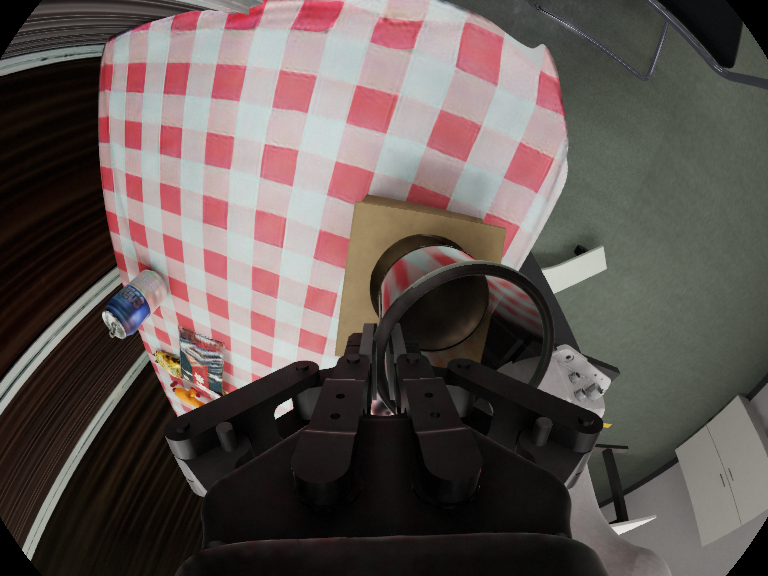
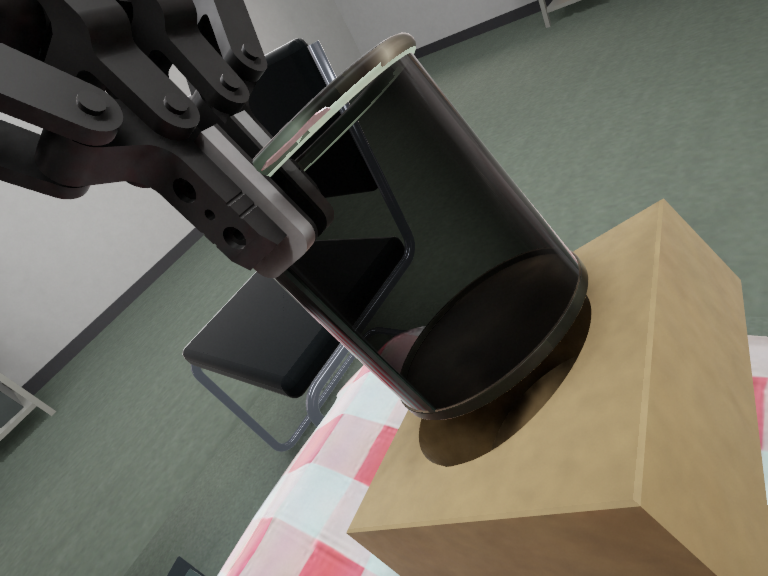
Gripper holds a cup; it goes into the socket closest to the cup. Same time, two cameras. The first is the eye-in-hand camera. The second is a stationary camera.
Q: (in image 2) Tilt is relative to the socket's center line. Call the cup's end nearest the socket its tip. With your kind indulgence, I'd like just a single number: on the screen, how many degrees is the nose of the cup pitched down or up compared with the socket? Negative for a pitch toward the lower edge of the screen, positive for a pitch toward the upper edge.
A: -5°
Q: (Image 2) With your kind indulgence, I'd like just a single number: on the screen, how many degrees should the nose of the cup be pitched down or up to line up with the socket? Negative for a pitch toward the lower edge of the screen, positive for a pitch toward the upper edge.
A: +5°
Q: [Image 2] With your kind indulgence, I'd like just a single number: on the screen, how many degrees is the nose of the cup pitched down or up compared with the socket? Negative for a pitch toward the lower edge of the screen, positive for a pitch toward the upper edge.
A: -5°
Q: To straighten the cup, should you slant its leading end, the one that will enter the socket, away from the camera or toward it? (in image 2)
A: toward
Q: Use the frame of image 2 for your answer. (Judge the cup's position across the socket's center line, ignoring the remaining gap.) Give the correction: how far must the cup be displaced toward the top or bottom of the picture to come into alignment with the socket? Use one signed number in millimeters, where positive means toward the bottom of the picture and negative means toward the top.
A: +8 mm
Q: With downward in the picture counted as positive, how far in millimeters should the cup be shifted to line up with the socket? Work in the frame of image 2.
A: +8 mm
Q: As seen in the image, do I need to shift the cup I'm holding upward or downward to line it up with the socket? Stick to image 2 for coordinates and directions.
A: downward
